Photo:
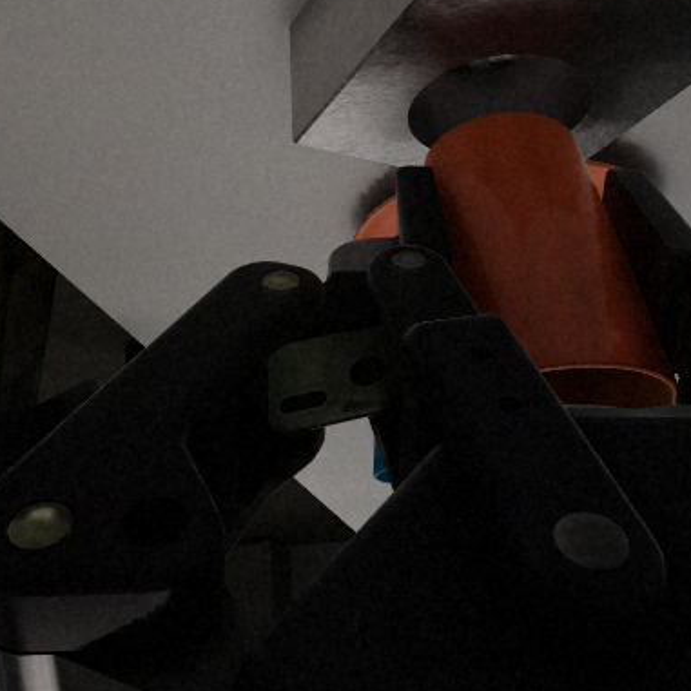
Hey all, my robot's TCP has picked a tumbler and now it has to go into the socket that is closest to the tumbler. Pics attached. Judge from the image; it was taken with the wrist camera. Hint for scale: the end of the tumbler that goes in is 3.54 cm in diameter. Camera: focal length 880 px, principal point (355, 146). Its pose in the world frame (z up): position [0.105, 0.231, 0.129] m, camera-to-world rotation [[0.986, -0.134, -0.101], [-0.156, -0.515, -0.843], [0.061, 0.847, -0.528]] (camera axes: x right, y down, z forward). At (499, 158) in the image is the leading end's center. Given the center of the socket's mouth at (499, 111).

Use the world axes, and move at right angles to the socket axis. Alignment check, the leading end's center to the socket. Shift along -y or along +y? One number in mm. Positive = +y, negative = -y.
3.3

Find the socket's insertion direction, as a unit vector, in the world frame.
[0.00, 0.00, -1.00]

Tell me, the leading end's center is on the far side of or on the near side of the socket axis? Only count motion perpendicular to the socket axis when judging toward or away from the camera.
Far side

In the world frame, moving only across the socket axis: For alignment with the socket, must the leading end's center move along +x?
Yes

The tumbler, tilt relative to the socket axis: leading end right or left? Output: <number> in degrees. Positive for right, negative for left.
-1

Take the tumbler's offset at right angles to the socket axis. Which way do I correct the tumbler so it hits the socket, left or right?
right

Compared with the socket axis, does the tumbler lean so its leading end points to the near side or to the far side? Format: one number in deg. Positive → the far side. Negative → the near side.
6

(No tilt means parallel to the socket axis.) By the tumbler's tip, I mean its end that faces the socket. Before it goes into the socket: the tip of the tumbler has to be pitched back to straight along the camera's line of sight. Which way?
Toward the lens

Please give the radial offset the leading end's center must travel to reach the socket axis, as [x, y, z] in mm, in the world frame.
[1.4, 3.3, 0.0]

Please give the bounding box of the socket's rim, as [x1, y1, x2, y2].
[407, 54, 592, 158]

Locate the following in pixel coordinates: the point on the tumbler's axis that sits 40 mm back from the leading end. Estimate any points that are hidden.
(537, 345)

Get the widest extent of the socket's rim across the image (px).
187 px

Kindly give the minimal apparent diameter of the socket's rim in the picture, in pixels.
100 px

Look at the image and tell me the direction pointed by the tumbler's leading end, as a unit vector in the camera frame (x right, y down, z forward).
[-0.06, -0.79, 0.61]

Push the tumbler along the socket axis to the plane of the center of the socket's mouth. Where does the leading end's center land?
(492, 121)

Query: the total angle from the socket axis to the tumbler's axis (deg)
6°
